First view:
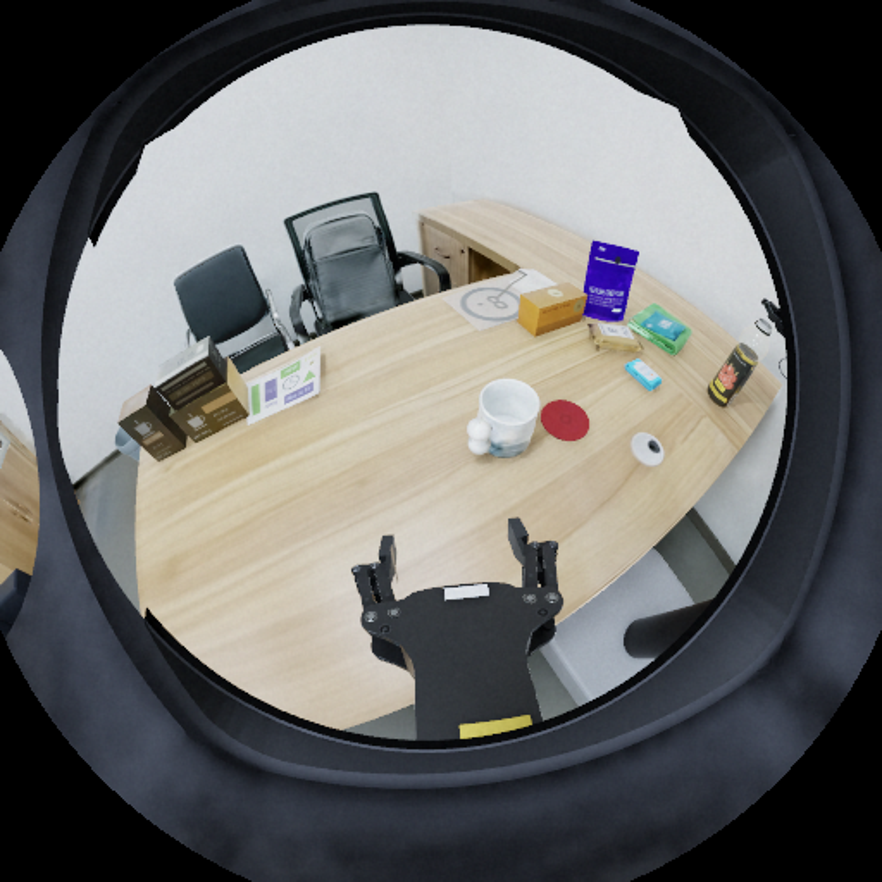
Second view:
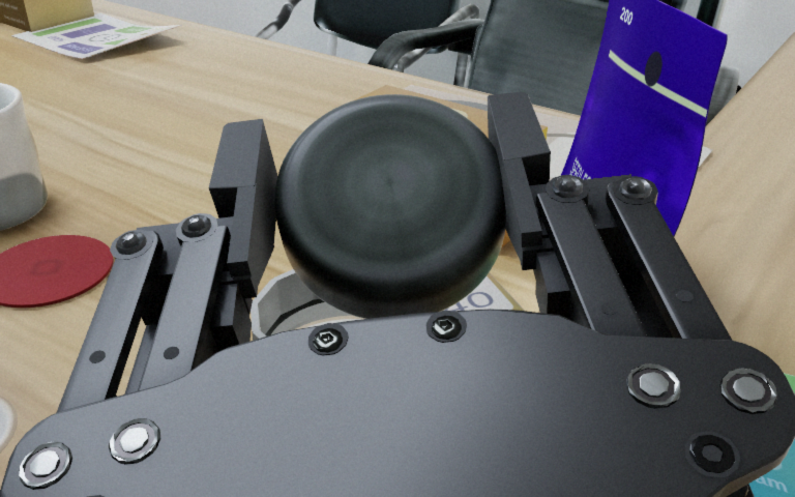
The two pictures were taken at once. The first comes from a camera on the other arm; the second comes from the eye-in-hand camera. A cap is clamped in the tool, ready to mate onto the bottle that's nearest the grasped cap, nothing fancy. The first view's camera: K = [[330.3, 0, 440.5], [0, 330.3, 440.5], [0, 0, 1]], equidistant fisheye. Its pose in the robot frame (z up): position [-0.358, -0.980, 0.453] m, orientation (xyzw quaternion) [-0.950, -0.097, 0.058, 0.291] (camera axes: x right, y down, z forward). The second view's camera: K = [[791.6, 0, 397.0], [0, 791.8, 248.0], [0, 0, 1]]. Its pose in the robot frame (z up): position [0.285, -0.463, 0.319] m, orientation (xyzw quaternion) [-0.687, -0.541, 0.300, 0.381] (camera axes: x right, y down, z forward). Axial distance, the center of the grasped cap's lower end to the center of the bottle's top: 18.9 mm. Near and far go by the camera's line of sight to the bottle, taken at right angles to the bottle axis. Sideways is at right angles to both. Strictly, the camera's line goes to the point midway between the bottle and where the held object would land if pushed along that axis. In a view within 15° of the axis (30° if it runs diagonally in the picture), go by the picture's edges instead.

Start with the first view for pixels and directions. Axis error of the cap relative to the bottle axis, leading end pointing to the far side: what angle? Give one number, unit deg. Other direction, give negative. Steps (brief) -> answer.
If it were straight, the cap would be seen about 75° from end-on
It's seen about 90° from end-on
Its top leans 90 - 75 = 15° to the far side, so its leading end points to the near side
Answer: -15
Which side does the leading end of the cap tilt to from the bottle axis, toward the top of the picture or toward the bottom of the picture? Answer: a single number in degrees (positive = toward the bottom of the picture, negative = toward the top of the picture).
-28
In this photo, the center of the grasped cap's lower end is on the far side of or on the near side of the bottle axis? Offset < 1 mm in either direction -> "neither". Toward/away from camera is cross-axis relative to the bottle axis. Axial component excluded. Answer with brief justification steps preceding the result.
The first view: leading end at [767, 313], bottle at [765, 323]
The second view: leading end at [392, 217], bottle at [340, 307]
Let g be the gap along the axis, d the offset away from the first view's camera, and s the offset downward in the first view
s ≈ -7.1 mm
In the first view it looks 20.4 mm out along the axis: 0.96 g + 0.29 d = 20.4
In the second view it looks 10.5 mm across the axis (right is positive): 0.82 d - 0.58 s = 10.5
Solving: g = 18.9 mm, d = 7.8 mm
Answer: far side
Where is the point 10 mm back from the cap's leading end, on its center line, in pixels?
[771, 311]
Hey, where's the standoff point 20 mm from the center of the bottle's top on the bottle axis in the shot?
[770, 315]
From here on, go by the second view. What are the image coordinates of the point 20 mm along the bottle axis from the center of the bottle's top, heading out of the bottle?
[336, 218]
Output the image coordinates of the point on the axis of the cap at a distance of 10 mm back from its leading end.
[391, 190]
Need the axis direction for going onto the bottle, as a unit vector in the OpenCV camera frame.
[0.00, 0.85, 0.53]
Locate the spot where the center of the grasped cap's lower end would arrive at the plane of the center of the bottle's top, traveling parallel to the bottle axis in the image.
[393, 301]
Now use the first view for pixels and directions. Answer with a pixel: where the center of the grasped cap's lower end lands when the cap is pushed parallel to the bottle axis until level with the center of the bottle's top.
[763, 320]
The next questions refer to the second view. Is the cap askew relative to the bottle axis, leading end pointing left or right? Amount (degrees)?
3 deg right
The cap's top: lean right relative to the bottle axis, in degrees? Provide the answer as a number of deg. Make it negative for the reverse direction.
-3
